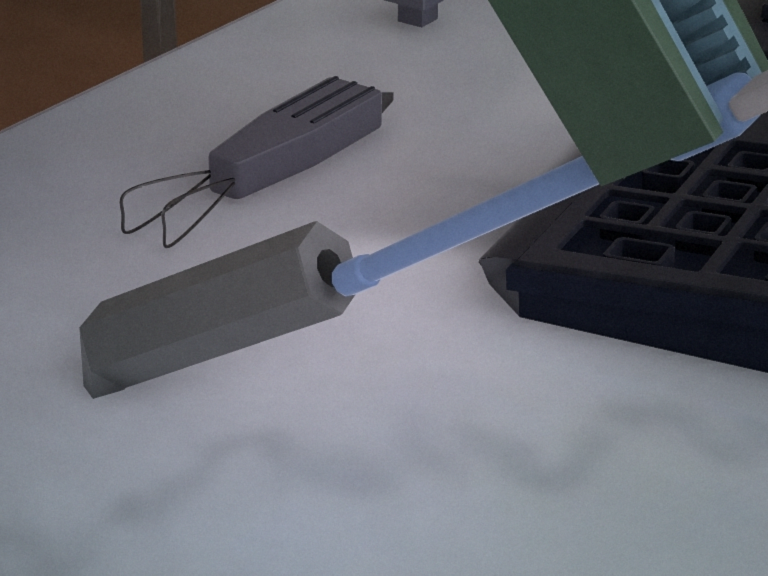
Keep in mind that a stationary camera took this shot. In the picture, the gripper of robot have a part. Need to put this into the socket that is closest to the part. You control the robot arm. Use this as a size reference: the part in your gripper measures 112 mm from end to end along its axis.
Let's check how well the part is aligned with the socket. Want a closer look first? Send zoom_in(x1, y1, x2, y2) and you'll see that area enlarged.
zoom_in(270, 150, 490, 370)
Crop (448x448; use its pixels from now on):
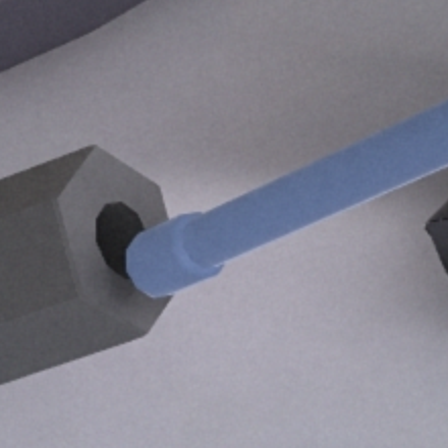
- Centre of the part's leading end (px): (150, 267)
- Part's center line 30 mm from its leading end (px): (363, 161)
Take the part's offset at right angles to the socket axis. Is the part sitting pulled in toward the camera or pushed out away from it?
Pulled in toward the camera, 3 mm.
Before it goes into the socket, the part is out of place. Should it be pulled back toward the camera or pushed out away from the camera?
Pushed out
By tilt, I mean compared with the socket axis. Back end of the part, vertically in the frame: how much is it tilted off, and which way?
5°, up
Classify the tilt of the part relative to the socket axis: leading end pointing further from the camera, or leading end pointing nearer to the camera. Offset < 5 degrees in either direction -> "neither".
Further
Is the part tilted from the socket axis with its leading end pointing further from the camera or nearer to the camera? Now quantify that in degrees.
Further, 8 degrees
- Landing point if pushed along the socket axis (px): (119, 278)
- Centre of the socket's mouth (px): (122, 238)
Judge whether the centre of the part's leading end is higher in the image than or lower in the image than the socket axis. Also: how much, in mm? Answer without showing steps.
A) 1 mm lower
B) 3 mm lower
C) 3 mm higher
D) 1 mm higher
B
